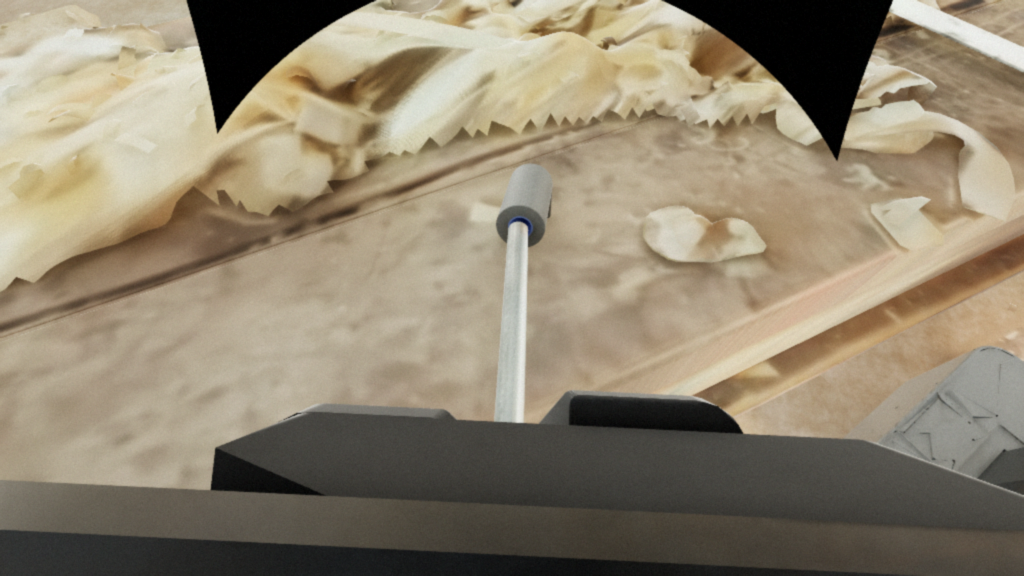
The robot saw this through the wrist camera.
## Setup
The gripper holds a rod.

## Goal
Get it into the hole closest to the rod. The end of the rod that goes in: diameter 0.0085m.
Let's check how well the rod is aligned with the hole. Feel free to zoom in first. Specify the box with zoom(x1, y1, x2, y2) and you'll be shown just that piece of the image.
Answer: zoom(470, 190, 570, 290)
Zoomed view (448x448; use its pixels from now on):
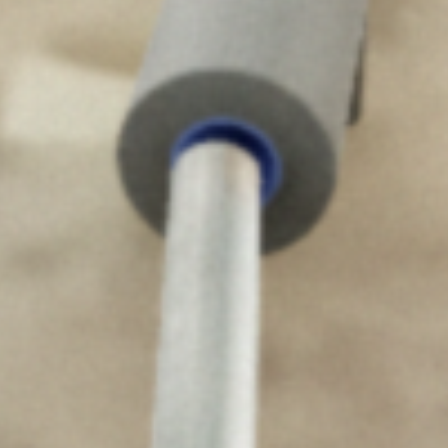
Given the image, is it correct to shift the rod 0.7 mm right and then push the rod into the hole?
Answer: No. Tilt the rod's tail end 7° left, pivoting on its leading end. Then make that move, and guide it straight in.
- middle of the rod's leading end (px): (216, 174)
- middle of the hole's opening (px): (225, 168)
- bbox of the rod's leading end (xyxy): [171, 136, 260, 210]
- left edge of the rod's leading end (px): (172, 165)
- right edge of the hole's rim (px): (274, 180)
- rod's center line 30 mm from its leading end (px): (205, 383)
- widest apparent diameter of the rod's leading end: 89 px
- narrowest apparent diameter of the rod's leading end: 74 px
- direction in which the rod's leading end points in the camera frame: [0.04, -0.68, 0.73]
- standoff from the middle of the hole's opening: 1.7 mm
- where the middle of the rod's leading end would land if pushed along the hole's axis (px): (218, 164)
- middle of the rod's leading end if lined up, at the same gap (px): (223, 178)
